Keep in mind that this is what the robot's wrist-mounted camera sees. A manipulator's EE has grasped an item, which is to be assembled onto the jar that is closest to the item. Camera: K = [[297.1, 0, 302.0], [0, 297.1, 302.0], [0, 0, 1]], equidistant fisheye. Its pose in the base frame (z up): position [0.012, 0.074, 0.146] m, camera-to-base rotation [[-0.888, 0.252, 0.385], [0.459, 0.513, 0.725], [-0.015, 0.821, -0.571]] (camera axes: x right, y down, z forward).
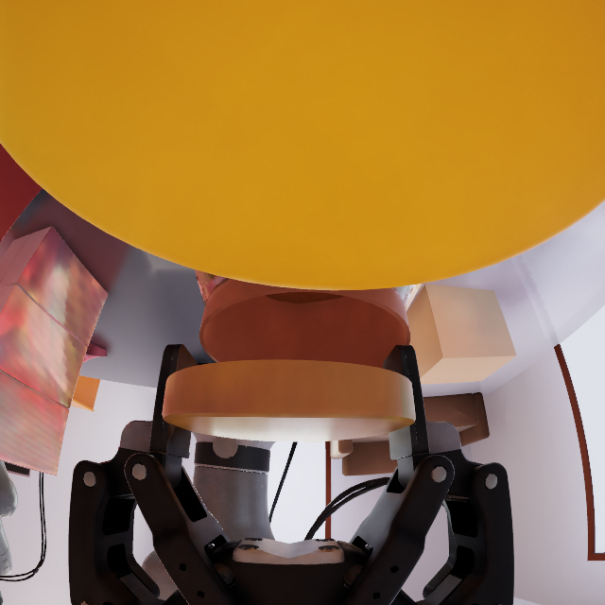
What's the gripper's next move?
Swing the item's rear end 4 deg toward the camera, pivoting on its leading end. Move the item 4.9 mm right. Then push it straight on.
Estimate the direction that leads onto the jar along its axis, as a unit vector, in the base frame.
[0.00, 0.00, -1.00]
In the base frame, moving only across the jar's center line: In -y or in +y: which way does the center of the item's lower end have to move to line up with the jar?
+y
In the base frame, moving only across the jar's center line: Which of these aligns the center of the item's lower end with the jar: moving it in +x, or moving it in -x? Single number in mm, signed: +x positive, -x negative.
-4.4
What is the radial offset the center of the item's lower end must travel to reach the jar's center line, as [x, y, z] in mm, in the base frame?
[-4.4, 2.2, 0.0]
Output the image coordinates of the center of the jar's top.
[304, 352]
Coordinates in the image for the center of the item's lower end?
[289, 399]
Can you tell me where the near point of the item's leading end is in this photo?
[285, 359]
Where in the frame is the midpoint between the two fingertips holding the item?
[289, 336]
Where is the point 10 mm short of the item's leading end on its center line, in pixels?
[288, 429]
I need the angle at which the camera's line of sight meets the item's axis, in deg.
78 deg
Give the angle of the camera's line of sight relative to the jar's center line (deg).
65 deg
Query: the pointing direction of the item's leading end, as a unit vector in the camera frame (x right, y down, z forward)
[-0.01, -0.86, 0.51]
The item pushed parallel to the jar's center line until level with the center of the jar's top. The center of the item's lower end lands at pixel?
[290, 352]
